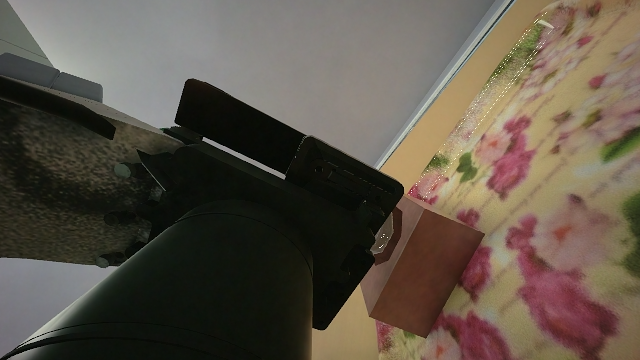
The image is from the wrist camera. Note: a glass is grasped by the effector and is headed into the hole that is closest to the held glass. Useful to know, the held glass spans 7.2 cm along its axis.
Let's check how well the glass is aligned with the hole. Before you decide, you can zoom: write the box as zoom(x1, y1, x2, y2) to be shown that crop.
zoom(320, 180, 440, 300)
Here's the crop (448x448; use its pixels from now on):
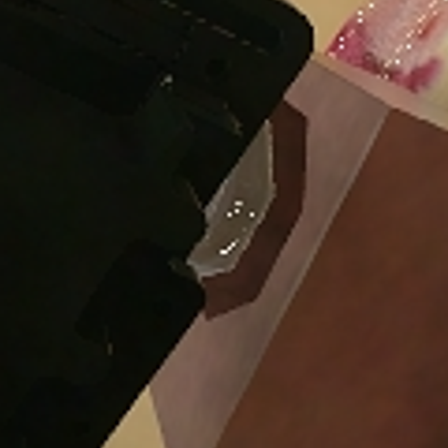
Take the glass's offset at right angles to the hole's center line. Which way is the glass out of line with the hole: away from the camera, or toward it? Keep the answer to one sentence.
It is out of line away from the camera.
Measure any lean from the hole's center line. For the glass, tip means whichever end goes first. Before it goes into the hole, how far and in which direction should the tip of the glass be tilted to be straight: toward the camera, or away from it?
16.0° toward the camera
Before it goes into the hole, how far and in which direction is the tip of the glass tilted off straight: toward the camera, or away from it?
16.0° away from the camera
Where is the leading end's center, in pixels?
(206, 185)
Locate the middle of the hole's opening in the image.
(241, 202)
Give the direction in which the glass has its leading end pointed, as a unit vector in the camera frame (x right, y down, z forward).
[0.87, 0.38, 0.33]
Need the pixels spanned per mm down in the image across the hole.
4.2
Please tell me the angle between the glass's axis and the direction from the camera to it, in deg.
52.5
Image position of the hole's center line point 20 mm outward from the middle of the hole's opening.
(165, 170)
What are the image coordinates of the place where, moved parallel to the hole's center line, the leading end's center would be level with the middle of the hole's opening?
(229, 194)
